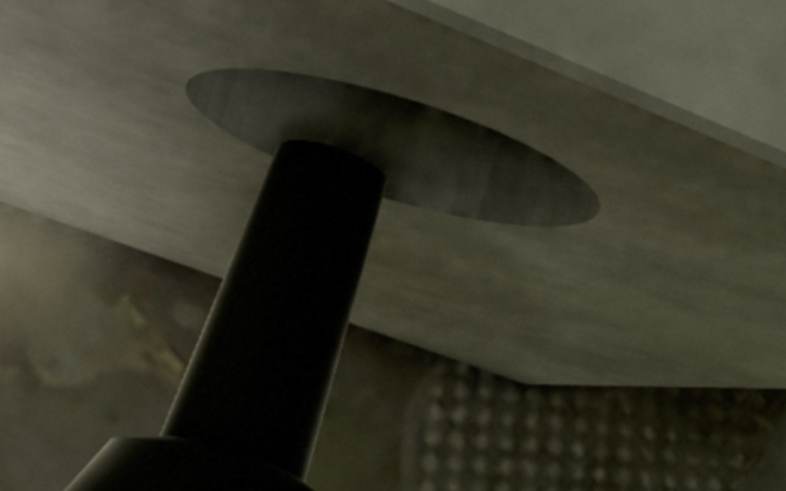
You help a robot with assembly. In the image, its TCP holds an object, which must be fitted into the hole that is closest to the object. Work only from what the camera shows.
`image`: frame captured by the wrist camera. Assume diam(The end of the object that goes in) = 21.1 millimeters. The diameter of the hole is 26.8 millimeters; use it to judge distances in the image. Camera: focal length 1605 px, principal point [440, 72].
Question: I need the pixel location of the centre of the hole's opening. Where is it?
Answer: [391, 153]
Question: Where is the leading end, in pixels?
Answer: [331, 165]
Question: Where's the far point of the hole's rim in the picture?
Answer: [375, 195]
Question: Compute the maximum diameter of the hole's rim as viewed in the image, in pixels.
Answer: 432 px
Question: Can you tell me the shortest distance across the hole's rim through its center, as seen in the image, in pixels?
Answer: 101 px
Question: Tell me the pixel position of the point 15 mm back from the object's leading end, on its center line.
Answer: [254, 395]
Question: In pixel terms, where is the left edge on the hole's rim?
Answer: [185, 90]
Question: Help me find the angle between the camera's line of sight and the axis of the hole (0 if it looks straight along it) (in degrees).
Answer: 76 degrees
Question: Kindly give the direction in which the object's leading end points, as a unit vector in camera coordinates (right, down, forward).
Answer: [0.28, -0.88, 0.39]
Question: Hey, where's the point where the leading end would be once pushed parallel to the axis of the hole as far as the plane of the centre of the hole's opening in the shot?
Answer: [340, 139]
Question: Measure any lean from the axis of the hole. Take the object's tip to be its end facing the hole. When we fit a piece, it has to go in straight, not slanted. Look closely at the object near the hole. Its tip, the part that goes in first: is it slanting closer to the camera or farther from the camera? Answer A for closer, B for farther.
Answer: B
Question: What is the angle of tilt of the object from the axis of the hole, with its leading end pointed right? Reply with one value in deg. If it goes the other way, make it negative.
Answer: 1
